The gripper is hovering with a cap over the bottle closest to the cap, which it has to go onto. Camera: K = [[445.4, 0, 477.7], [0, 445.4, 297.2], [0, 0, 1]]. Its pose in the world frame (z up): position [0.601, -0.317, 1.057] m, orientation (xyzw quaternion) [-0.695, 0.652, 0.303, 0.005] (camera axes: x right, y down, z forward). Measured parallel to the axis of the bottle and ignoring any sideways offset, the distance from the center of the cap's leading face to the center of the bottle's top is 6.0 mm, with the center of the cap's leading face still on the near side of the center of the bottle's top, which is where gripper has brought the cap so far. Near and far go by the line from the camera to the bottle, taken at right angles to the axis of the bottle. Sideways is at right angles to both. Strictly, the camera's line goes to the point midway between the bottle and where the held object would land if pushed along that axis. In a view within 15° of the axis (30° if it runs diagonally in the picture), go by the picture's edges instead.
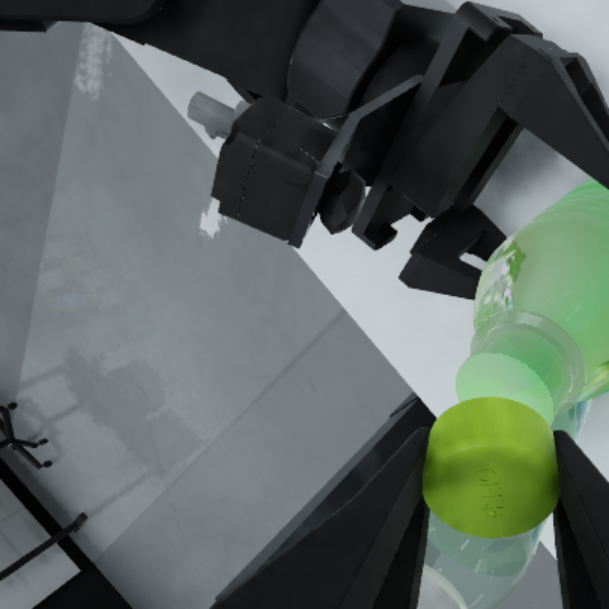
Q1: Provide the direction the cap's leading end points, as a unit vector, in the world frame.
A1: [0.03, 0.38, -0.92]

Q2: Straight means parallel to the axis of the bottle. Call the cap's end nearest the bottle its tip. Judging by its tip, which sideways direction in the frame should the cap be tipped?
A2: Right

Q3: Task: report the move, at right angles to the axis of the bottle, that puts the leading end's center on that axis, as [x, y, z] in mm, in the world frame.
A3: [9.9, -0.4, 0.0]

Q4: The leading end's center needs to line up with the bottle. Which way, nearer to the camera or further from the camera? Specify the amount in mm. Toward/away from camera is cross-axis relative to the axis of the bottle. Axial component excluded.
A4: Nearer, 9 mm

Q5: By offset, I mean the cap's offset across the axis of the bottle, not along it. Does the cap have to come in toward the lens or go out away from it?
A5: in

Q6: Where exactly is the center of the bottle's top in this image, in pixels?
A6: (502, 399)

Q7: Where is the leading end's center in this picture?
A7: (491, 447)

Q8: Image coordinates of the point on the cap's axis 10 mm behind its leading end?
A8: (490, 481)

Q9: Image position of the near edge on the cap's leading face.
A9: (517, 401)

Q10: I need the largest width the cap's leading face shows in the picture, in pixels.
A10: 126 px

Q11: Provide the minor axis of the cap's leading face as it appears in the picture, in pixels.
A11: 94 px

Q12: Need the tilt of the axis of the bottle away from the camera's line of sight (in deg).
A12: 43.0°

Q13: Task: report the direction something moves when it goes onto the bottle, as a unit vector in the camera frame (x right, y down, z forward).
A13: [0.43, -0.39, 0.82]

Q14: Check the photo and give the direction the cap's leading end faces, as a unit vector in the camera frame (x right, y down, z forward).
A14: [0.05, -0.44, 0.89]

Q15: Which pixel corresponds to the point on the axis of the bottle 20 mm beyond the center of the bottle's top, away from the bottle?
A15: (464, 456)

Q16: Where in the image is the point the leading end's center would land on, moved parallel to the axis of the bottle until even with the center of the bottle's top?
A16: (501, 431)

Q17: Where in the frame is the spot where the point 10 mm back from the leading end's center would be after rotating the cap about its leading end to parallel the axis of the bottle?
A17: (473, 477)

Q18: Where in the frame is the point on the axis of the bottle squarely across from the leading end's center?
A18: (492, 414)
